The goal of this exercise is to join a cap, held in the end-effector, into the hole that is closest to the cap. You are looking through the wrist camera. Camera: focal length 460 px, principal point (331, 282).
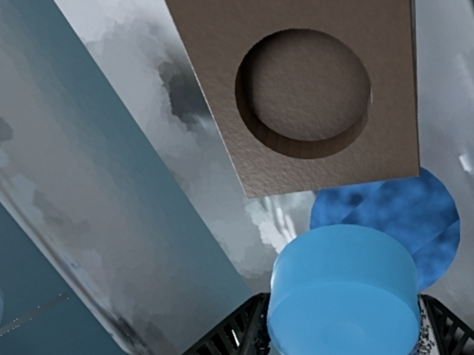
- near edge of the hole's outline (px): (305, 28)
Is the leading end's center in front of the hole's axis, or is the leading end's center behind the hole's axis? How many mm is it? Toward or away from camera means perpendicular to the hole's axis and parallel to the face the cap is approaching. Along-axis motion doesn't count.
18.2 mm behind
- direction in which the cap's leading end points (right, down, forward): [0.04, -0.70, 0.71]
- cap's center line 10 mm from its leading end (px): (343, 314)
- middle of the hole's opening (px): (303, 101)
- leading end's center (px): (344, 281)
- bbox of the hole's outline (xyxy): [234, 28, 372, 159]
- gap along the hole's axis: 46.6 mm
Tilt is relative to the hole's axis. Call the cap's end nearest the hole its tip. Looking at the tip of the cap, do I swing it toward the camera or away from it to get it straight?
Toward
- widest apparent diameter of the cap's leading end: 144 px
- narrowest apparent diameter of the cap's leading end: 103 px
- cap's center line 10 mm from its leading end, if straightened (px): (343, 316)
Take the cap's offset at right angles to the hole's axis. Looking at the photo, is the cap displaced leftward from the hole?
No
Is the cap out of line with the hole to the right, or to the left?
right
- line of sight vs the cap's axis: 45°
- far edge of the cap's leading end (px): (338, 327)
